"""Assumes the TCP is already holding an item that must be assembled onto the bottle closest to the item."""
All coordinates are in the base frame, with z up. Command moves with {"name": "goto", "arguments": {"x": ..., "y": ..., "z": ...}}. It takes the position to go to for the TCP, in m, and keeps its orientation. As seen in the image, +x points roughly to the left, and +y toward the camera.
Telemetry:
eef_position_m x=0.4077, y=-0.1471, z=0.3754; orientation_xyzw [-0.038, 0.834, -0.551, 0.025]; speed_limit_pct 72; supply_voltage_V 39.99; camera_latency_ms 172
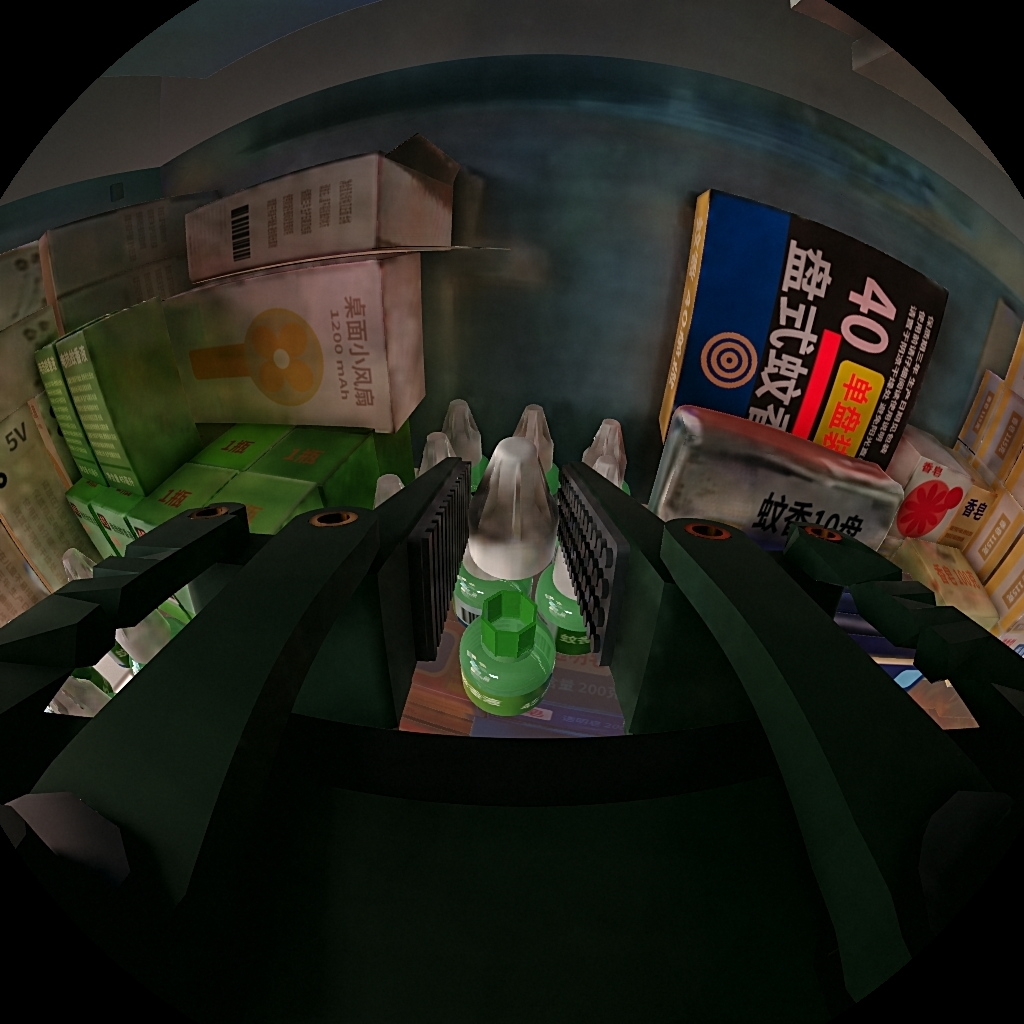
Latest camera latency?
172 ms
